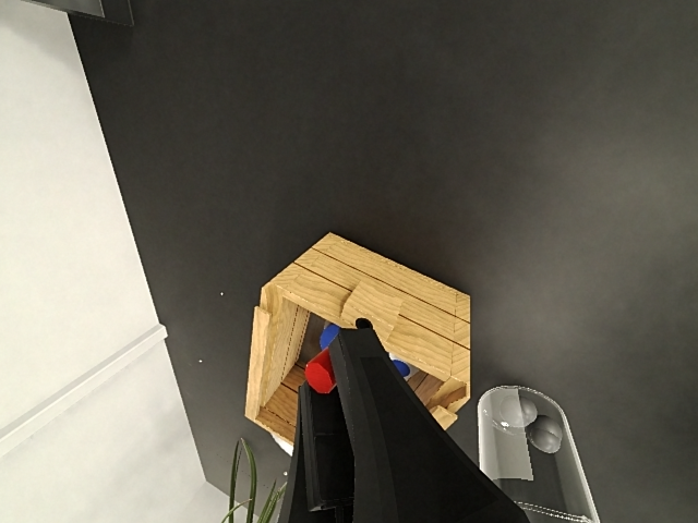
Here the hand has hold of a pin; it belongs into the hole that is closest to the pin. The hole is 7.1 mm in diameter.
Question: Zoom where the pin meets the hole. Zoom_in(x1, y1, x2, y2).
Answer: zoom_in(320, 270, 430, 380)
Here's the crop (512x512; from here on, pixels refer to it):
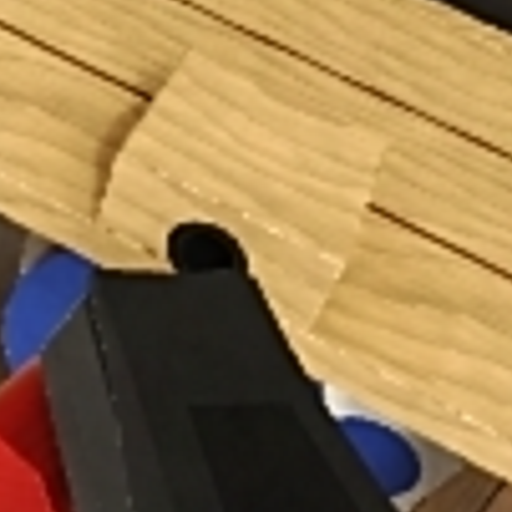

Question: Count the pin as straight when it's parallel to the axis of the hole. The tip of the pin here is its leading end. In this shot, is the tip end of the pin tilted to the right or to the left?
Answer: It's tilted to the right.

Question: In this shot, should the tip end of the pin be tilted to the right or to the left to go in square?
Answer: It should be tilted to the left.

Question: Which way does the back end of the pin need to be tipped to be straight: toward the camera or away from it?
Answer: The back end needs to be tipped away from the camera.

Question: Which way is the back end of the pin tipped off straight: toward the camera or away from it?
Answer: The back end is tipped toward the camera.

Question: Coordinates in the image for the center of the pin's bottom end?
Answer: (227,279)

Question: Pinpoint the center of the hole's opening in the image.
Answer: (206,256)

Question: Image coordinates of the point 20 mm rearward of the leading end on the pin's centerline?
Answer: (141,361)

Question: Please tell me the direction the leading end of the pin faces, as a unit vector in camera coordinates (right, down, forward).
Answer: [0.53, -0.23, 0.82]

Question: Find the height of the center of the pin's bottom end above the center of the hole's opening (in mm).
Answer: 1.9

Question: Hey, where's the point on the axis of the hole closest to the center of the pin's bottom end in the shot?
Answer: (201,266)

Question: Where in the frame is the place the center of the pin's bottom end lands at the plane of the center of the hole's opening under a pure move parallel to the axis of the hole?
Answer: (232,269)

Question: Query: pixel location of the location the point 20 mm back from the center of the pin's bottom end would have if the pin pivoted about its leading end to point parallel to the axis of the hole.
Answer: (170,401)
